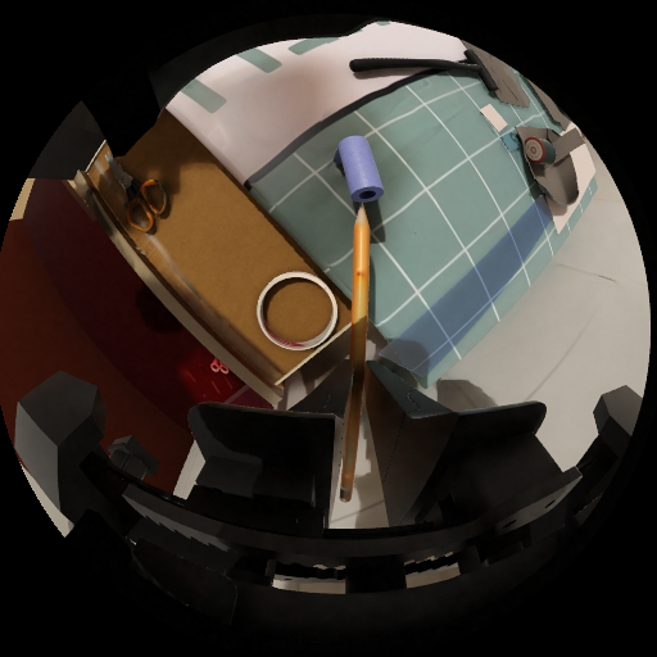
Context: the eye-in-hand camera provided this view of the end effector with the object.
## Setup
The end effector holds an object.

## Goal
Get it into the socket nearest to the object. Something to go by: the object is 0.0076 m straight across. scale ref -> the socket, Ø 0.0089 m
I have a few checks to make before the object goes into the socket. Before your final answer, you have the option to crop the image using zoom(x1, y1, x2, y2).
zoom(280, 160, 410, 290)
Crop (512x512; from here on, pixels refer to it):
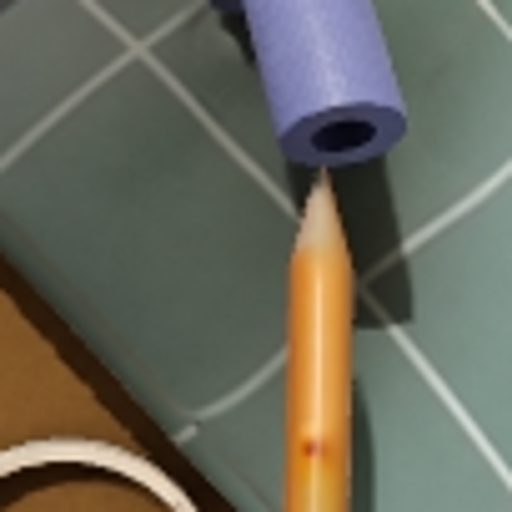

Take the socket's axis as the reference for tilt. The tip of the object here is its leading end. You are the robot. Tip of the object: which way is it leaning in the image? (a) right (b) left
a

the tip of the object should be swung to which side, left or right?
left

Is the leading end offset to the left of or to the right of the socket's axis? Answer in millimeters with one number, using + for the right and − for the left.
-3.7

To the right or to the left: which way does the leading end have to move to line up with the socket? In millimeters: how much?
3.7 mm right

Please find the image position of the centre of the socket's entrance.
(343, 136)

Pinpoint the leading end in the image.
(321, 163)

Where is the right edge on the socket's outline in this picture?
(376, 129)

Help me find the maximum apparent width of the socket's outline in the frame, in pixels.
66

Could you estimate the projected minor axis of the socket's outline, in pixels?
31

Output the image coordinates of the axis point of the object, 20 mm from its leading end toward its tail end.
(320, 311)

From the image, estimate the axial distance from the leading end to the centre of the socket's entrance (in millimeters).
5.3

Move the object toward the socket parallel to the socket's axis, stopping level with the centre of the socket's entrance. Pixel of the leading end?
(312, 128)
